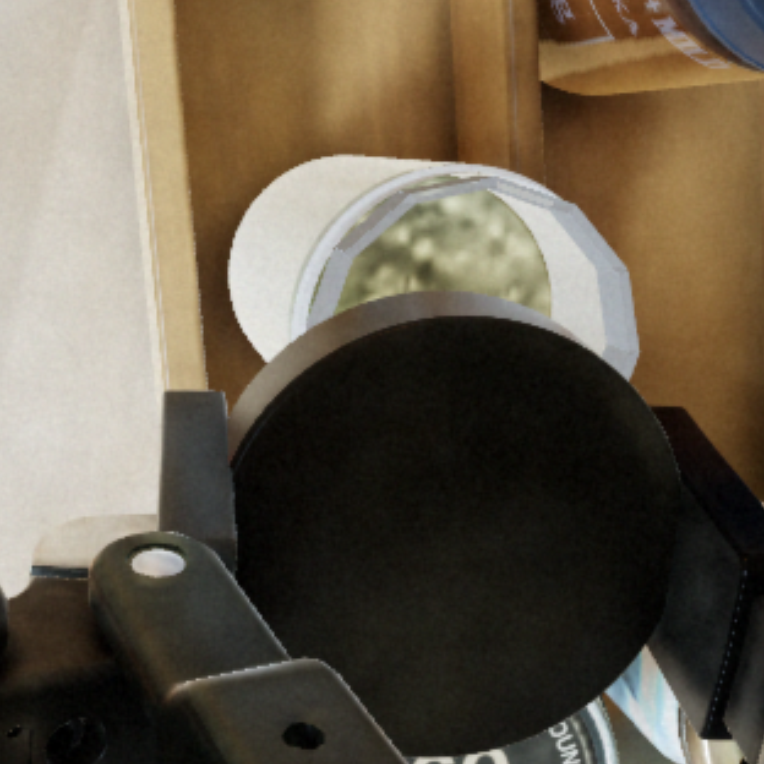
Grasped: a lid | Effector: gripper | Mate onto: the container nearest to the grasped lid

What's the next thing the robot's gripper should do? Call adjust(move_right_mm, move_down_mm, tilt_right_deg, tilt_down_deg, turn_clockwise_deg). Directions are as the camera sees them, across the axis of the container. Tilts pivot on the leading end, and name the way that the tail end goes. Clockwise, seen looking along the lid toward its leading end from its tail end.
adjust(14.2, -13.9, 2, -6, 0)
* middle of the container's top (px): [479, 344]
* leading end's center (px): [426, 506]
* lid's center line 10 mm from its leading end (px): [444, 541]
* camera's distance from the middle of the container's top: 19.1 cm
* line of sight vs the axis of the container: 17.7°
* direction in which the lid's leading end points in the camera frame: [-0.05, -0.29, 0.96]
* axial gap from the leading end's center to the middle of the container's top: 31.0 mm
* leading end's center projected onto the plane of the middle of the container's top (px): [372, 447]
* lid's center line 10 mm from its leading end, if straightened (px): [448, 531]
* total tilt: 6.7°
